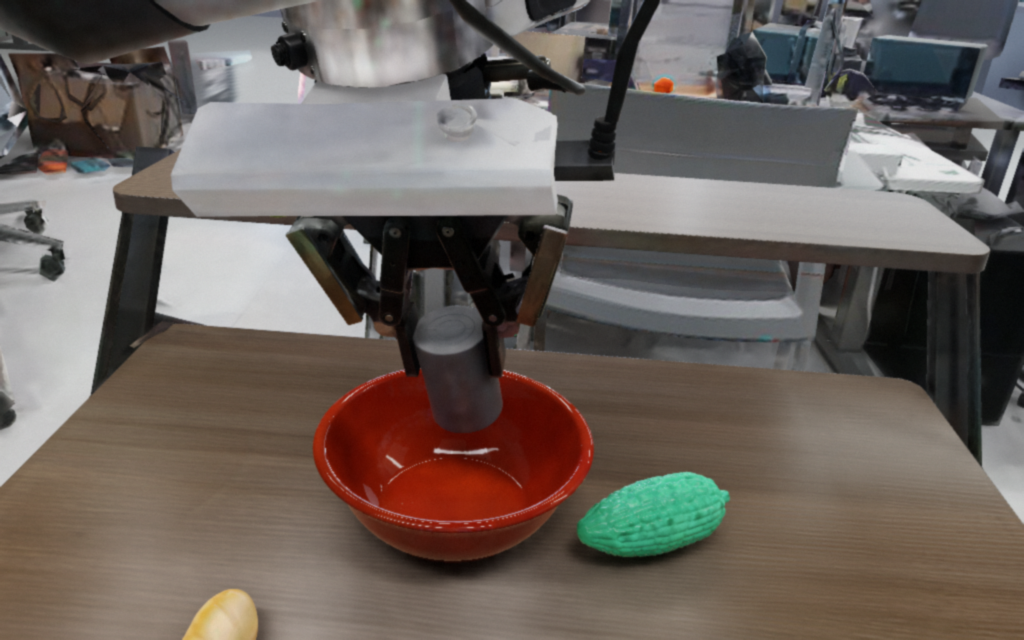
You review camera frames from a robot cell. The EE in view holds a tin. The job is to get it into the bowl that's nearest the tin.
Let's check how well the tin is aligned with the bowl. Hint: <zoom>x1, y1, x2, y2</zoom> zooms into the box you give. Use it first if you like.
<zoom>300, 170, 770, 640</zoom>
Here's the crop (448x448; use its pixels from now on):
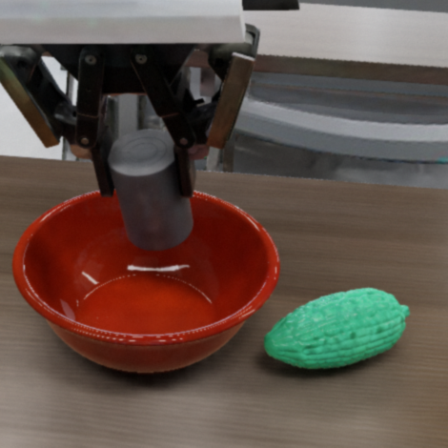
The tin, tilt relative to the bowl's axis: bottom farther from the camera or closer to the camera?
Farther
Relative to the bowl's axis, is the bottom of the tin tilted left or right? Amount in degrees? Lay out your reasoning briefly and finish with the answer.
Bottom at (159, 226)
50 mm back along its center line: (146, 165)
If it were straight, that would be at (161, 155)
The difference has a component of 14.8 px left
At about 1.71 px/mm, that's 14.8 / 1.71 = 8.7 mm
Its top leans asin(8.7 / 50) = 10° that way, so its bottom points right
So: Right, 10°
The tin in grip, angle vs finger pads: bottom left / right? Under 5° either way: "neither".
neither
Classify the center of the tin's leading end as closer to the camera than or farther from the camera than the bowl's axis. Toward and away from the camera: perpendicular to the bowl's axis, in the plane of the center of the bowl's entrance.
Farther
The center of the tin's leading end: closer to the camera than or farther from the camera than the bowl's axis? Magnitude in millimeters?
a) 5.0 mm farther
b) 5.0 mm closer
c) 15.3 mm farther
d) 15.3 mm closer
c
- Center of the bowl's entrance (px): (148, 250)
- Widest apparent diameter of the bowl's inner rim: 248 px
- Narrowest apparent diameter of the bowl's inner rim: 145 px
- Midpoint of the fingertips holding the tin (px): (149, 188)
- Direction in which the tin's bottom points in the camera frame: [0.12, 0.78, 0.61]
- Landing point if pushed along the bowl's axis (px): (159, 236)
